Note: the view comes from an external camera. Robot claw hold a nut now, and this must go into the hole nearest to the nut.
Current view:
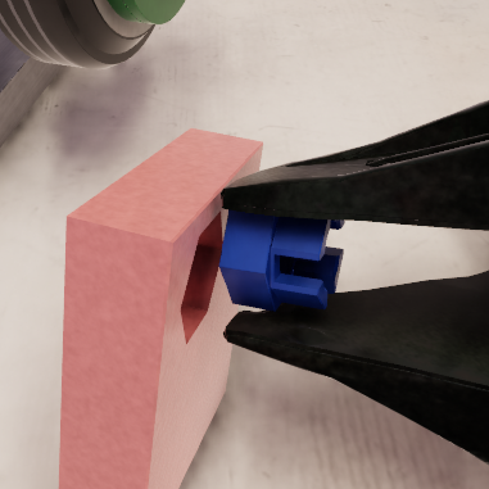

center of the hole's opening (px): (203, 277)
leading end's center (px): (242, 241)
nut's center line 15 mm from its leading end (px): (297, 249)
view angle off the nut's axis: 70.5°
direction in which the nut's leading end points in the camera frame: [-0.90, -0.12, 0.43]
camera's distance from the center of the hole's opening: 17.0 cm
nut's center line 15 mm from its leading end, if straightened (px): (298, 255)
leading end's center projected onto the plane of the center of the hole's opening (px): (220, 236)
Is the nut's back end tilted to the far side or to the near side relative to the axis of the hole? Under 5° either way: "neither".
near side
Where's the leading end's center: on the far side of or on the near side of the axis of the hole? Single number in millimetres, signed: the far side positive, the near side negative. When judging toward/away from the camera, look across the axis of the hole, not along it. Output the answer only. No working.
7.4
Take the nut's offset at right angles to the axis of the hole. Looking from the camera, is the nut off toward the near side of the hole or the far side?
Far side
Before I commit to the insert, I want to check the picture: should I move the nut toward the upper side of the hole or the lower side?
Move it toward the lower side in the picture.
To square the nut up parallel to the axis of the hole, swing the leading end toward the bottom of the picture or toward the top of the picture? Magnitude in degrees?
4.9° up
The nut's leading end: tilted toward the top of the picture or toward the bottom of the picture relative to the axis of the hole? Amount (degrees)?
4.9° down
